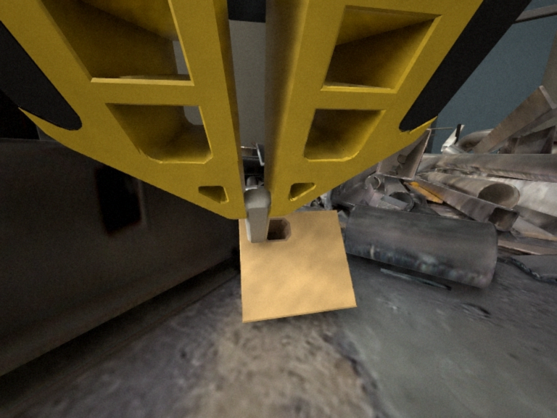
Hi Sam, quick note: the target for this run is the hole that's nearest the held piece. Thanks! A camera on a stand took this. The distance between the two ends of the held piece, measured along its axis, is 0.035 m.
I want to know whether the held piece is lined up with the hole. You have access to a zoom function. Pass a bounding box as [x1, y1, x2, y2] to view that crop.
[200, 170, 300, 270]
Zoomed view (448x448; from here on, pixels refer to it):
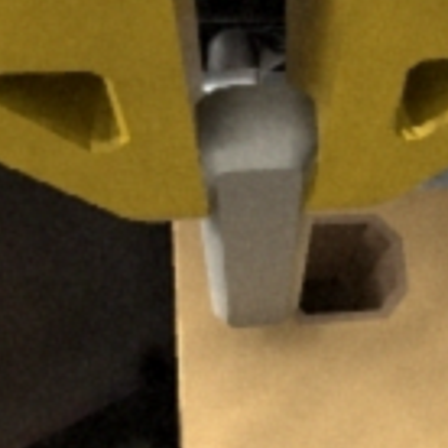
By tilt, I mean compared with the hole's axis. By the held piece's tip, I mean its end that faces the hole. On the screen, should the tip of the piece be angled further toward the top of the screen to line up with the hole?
Yes
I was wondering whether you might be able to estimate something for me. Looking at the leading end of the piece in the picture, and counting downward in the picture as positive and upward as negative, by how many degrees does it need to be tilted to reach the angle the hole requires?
-3°
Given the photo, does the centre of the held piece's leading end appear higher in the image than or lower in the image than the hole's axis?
lower
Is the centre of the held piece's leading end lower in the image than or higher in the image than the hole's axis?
lower
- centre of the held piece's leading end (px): (254, 301)
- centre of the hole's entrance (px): (339, 267)
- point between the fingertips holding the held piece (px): (251, 168)
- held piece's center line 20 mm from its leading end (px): (255, 218)
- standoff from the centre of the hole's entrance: 0.5 mm
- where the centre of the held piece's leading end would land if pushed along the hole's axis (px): (254, 302)
